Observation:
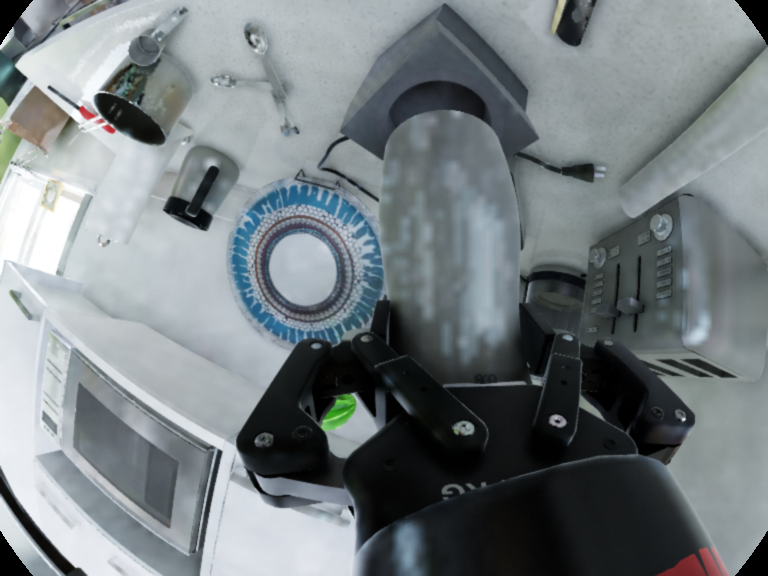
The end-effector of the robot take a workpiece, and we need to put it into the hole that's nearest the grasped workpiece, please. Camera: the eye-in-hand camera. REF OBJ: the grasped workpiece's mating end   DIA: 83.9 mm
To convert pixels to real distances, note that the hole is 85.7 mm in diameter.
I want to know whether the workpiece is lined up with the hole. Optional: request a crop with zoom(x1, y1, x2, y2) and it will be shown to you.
zoom(160, 0, 600, 440)
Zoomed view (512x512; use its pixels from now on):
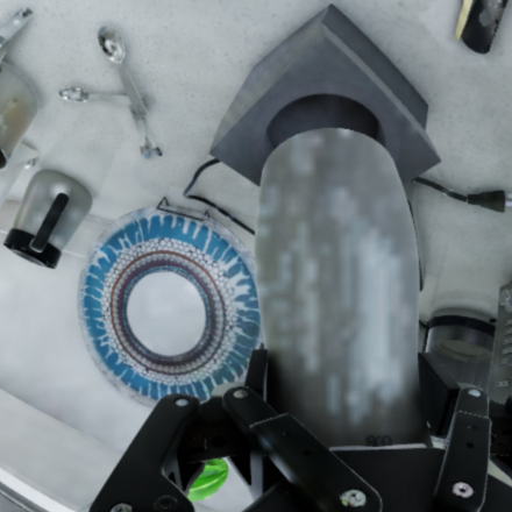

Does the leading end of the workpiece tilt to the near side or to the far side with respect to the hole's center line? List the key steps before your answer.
If it were straight, the workpiece would be seen about 35° from end-on
It's seen about 46° from end-on
Its tail end leans 46 - 35 = 11° to the far side, so its leading end points to the near side
Final answer: near side

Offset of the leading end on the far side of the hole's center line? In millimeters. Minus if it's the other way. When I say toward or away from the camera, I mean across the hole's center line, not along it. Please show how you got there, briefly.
Leading end at (329, 176), hole at (325, 148)
Gap along the axis ≈ 43.8 mm
Pushed straight in, it lands at (324, 141)
Its miss has a component of 7.4 px to the near side
Scale that way ≈ 1.21 px/mm
Offset = 7.4 / 1.21 = 6.1 mm
Final answer: -6.1

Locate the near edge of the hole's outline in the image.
(317, 93)

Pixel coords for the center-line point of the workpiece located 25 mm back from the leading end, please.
(332, 207)

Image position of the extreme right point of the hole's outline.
(385, 145)

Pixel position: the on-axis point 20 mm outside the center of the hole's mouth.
(327, 163)

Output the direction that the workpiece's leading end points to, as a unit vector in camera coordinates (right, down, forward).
[0.03, -0.94, 0.33]

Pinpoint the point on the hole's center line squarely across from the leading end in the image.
(329, 184)

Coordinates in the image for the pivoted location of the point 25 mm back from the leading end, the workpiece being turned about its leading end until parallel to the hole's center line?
(331, 201)

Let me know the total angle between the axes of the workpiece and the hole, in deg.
11
